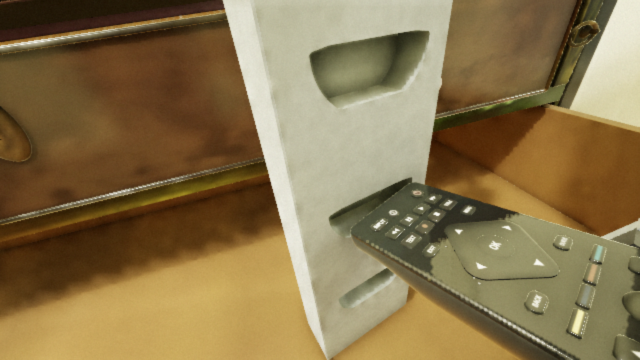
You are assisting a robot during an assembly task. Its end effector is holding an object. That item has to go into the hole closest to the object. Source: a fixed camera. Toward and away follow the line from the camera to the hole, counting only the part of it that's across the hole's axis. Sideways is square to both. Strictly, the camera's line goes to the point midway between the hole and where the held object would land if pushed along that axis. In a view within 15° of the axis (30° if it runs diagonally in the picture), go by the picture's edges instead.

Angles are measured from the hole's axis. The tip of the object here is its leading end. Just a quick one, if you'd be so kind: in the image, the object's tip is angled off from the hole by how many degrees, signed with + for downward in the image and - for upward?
+13°
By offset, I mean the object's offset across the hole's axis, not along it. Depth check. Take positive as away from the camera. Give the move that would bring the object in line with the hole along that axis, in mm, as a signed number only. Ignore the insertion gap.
-3.1
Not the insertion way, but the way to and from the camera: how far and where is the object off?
3.1 mm too far from the camera
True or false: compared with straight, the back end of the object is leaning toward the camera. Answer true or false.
false
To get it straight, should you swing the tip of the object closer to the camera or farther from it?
farther
